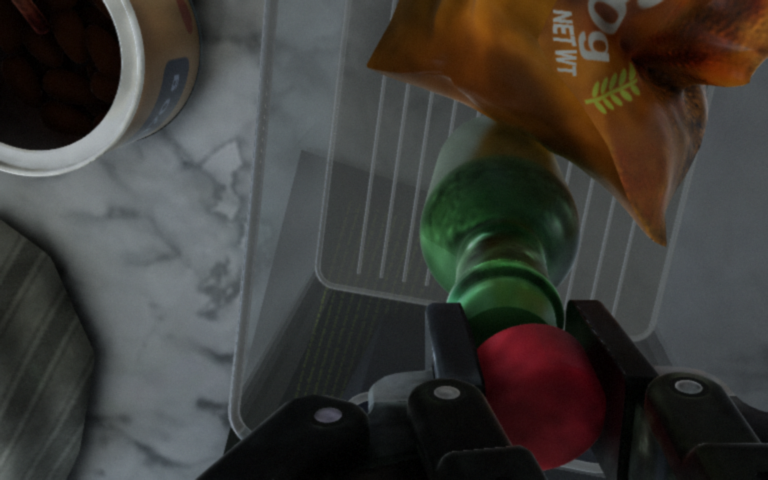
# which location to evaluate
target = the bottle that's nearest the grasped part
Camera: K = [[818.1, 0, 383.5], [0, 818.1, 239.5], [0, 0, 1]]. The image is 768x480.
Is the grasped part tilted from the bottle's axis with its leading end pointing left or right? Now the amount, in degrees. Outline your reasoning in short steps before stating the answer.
Leading end at [525, 376]
10 mm back along its center line: [537, 408]
If it were straight, that would be at [528, 400]
The difference has a component of 8.6 px right
At about 5.64 px/mm, that's 8.6 / 5.64 = 1.5 mm
Its back end leans asin(1.5 / 10) = 9° that way, so its leading end points left
Answer: 9° left
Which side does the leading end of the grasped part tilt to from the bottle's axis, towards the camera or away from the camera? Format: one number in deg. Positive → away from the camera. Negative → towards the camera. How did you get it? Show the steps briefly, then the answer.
If it were straight, the grasped part would be seen about 26° from end-on
It's seen about 38° from end-on
Its back end leans 38 - 26 = 12° away from the camera, so its leading end points towards the camera
Answer: -12
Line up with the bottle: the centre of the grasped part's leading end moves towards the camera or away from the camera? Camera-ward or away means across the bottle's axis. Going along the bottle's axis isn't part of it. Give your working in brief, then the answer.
Leading end at [525, 376], bottle at [506, 357]
Gap along the axis ≈ 4.7 mm
Pushed straight on, it lands at [524, 365]
Its miss has a component of 9.6 px away from the camera
Scale that way ≈ 4.67 px/mm
Offset = 9.6 / 4.67 = 2.1 mm
Answer: towards
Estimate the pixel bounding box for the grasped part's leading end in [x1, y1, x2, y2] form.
[463, 322, 588, 425]
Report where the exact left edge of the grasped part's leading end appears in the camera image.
[463, 385]
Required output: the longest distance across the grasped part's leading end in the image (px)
127
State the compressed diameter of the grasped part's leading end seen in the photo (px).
100
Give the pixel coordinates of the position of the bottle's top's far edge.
[510, 405]
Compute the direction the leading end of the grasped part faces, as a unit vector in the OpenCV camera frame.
[-0.06, -0.44, 0.89]
